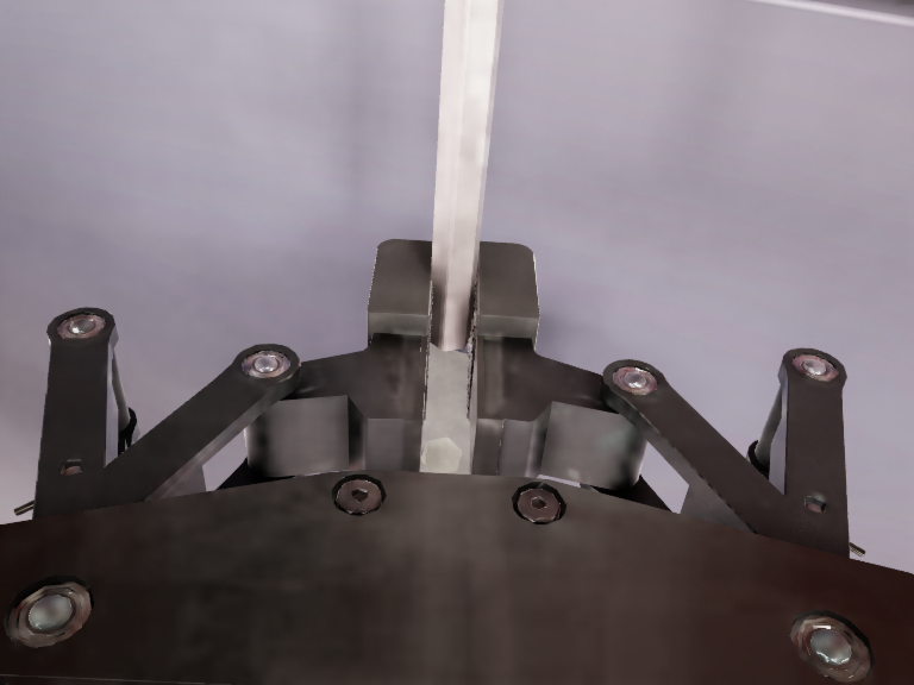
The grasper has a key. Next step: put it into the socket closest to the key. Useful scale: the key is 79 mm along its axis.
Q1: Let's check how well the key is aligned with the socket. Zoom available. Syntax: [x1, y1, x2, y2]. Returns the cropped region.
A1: [220, 170, 640, 590]
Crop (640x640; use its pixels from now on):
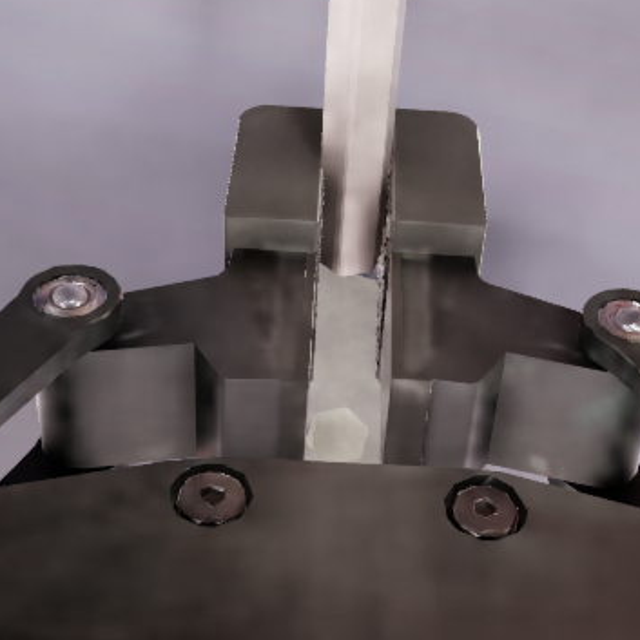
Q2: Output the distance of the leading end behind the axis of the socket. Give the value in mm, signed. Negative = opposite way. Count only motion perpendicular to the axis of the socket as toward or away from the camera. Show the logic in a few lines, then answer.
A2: Leading end at (348, 256), socket at (337, 435)
Gap along the axis ≈ 34.1 mm
Pushed straight in, it lands at (336, 403)
Its miss has a component of 32.0 px away from the viewer
Scale that way ≈ 8.15 px/mm
Offset = 32.0 / 8.15 = 3.9 mm
So: 3.9
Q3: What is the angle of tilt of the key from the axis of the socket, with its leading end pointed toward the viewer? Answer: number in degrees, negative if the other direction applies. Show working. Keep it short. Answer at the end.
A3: Leading end at (348, 256)
20 mm back along its center line: (362, 80)
If it were straight, that would be at (358, 129)
The difference has a component of 55.6 px away from the viewer
At about 10.16 px/mm, that's 55.6 / 10.16 = 5.5 mm
Its back end leans asin(5.5 / 20) = 16° that way, so its leading end points toward the viewer
So: 16
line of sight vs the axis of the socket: 22 deg
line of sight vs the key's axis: 46 deg
